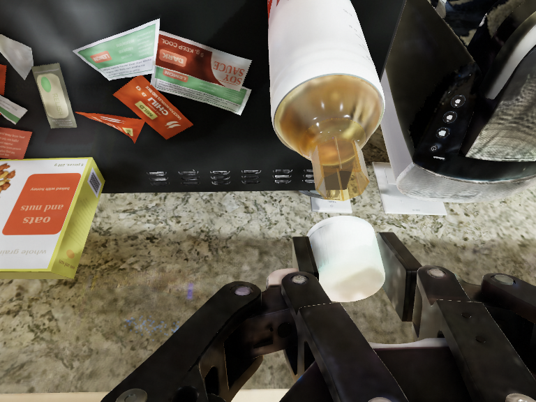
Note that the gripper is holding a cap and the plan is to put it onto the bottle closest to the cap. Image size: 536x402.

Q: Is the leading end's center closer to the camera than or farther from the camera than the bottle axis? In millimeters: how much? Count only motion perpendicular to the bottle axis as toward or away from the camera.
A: 1.9 mm farther
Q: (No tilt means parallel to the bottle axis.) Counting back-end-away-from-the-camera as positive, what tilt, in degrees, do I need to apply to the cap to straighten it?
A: 11 degrees
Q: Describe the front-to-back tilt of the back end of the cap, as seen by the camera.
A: Leaning toward the camera
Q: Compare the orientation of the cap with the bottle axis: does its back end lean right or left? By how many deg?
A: 1° left
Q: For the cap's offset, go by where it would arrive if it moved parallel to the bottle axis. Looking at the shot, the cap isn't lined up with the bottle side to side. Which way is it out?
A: Left
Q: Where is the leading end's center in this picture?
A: (339, 238)
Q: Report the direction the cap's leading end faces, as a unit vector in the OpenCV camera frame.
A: [0.03, -0.69, 0.73]
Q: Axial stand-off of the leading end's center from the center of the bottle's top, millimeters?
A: 28.4 mm
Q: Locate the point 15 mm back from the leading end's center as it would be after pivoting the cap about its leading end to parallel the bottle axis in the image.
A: (344, 268)
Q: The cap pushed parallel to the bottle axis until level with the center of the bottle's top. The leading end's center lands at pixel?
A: (331, 190)
